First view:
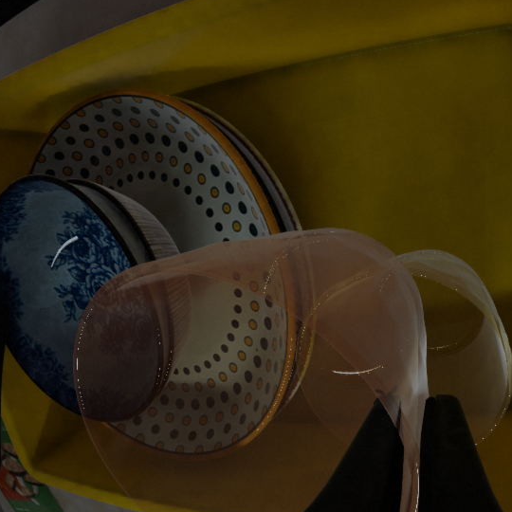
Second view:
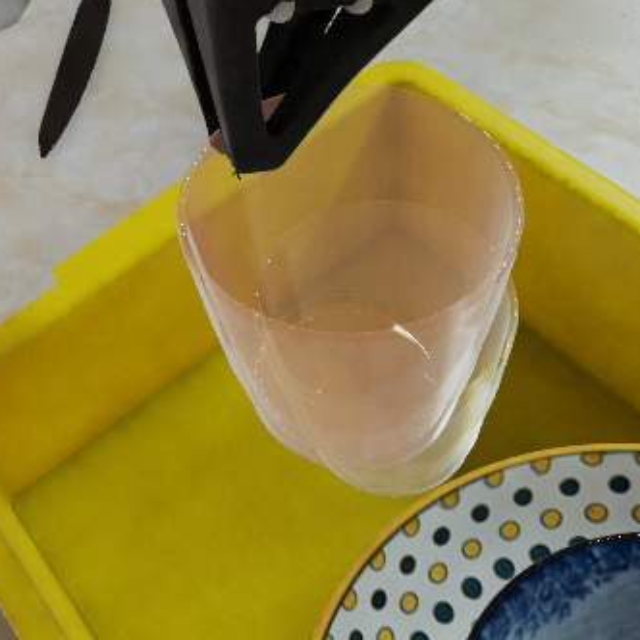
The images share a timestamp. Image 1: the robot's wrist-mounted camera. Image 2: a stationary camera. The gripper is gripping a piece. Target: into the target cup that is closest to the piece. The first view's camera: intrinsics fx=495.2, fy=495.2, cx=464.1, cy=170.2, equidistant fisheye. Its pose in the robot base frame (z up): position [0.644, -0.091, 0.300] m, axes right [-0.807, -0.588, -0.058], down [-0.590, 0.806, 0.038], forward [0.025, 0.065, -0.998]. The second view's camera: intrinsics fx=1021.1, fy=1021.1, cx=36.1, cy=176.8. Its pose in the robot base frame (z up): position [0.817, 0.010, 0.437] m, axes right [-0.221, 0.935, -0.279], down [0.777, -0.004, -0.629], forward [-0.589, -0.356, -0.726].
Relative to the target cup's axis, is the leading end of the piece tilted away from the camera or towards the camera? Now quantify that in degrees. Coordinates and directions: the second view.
towards, 2°

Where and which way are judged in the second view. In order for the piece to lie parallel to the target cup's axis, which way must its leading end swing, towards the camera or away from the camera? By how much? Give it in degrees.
away, 2°

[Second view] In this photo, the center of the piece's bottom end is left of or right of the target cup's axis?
left

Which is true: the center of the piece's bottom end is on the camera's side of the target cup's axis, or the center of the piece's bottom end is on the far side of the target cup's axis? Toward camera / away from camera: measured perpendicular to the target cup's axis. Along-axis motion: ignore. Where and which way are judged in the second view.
camera's side

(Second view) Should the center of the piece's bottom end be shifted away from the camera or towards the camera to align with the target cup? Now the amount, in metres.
away, 0.031 m

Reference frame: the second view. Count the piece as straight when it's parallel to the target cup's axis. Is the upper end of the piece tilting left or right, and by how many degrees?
Right, 2 degrees
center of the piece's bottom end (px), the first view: [339, 310]
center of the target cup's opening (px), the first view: [400, 375]
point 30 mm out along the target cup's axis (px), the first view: [384, 414]
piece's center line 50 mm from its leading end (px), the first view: [288, 372]
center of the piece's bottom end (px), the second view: [349, 380]
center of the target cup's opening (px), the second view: [379, 298]
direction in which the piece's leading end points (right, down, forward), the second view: [0.24, 0.65, 0.72]
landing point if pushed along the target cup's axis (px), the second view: [350, 384]
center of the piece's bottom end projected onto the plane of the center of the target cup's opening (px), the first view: [341, 308]

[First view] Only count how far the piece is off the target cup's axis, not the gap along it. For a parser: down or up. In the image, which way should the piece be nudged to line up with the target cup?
down

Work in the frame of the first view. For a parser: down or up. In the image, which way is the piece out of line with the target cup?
up
